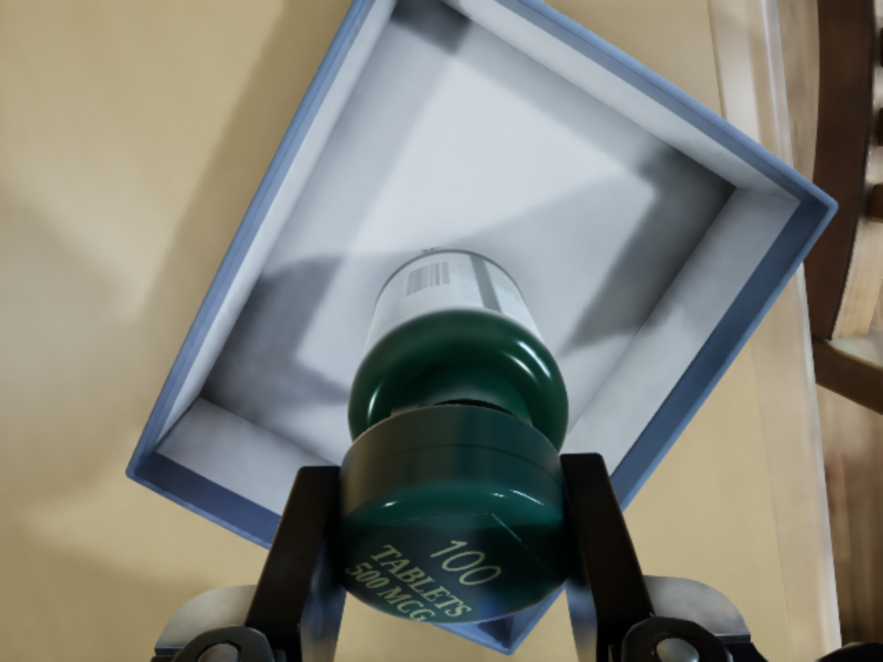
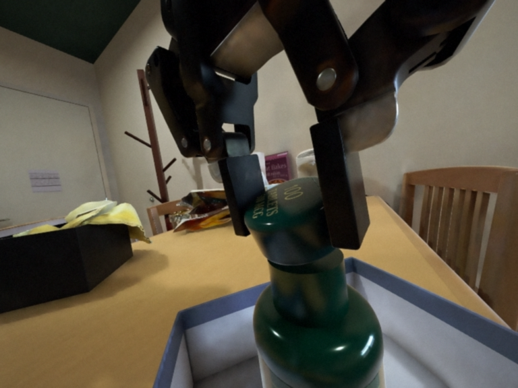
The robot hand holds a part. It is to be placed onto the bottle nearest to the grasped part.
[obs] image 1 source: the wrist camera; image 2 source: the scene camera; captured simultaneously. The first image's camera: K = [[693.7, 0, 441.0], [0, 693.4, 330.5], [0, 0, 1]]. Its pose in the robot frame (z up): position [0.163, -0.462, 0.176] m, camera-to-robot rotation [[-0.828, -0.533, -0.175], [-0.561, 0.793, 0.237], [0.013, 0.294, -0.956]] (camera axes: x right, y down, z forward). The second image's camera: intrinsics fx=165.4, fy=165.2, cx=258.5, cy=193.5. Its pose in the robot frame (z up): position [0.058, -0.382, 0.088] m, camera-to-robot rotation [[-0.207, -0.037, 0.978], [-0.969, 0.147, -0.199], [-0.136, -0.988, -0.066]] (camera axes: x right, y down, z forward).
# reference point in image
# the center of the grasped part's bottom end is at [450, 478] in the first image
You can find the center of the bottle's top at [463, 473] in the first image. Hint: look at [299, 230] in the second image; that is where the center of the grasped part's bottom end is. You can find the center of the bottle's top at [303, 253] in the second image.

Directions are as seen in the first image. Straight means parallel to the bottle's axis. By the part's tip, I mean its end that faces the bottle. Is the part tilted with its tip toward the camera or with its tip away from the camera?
It's tilted 23° with its tip toward the camera.
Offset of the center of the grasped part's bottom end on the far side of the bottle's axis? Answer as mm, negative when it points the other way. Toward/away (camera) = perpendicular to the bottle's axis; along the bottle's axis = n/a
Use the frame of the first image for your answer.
-4
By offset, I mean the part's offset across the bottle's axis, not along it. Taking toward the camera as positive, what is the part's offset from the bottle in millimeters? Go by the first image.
4 mm
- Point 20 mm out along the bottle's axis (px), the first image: [468, 532]
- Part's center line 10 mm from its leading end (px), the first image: [452, 526]
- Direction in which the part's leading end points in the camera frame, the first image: [-0.01, -0.64, 0.76]
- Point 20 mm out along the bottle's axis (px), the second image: [297, 207]
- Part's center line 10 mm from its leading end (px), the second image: [292, 212]
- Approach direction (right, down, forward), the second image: [0.14, 0.99, 0.07]
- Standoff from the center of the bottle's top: 9 mm
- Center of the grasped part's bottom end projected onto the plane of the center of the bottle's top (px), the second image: [302, 249]
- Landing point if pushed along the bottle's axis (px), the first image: [449, 455]
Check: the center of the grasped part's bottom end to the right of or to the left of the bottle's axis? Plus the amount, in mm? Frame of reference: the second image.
0 mm
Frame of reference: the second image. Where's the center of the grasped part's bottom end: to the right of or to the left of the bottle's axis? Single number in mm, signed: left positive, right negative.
0
